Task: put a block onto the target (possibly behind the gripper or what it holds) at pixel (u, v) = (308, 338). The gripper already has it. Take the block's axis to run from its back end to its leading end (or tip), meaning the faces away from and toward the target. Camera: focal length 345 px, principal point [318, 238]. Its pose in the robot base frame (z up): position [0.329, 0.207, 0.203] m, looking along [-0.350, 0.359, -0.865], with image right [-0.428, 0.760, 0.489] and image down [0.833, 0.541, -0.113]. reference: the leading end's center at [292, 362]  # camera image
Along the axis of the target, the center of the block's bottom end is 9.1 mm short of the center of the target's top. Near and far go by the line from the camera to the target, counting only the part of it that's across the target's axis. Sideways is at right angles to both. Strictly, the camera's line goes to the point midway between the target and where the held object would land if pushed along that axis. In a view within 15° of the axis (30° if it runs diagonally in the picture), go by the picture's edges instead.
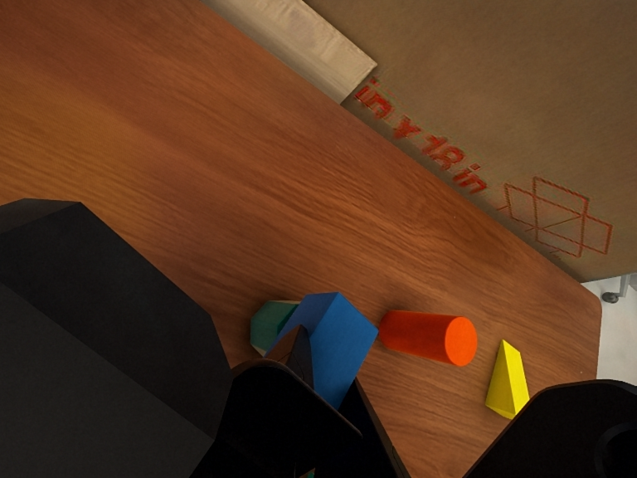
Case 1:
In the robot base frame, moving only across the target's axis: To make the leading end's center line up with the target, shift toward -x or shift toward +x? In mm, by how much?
14.0 mm -x
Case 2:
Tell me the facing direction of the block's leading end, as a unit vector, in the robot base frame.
[0.08, 0.00, -1.00]
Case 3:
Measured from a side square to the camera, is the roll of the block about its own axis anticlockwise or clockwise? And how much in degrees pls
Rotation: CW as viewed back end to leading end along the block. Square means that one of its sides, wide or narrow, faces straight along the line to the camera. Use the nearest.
21° clockwise
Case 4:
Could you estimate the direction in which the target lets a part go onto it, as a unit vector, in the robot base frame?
[0.00, 0.00, -1.00]
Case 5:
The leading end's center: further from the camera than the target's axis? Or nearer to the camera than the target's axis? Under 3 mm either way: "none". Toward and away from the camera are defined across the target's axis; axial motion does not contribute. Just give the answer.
Nearer
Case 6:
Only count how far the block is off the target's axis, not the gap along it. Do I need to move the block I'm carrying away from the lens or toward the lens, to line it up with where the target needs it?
I need to move it away from the lens.
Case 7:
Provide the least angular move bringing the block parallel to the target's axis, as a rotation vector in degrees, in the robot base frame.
[0, 4, 0]
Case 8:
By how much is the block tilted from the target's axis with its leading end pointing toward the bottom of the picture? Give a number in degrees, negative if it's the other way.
4
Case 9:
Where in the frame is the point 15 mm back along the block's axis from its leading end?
[308, 366]
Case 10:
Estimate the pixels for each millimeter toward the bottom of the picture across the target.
2.0
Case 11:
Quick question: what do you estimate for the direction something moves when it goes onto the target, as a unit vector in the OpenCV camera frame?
[-0.49, 0.11, 0.86]
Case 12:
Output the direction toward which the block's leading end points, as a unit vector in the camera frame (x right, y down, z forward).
[-0.52, 0.17, 0.83]
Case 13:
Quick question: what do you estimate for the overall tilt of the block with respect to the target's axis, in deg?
4
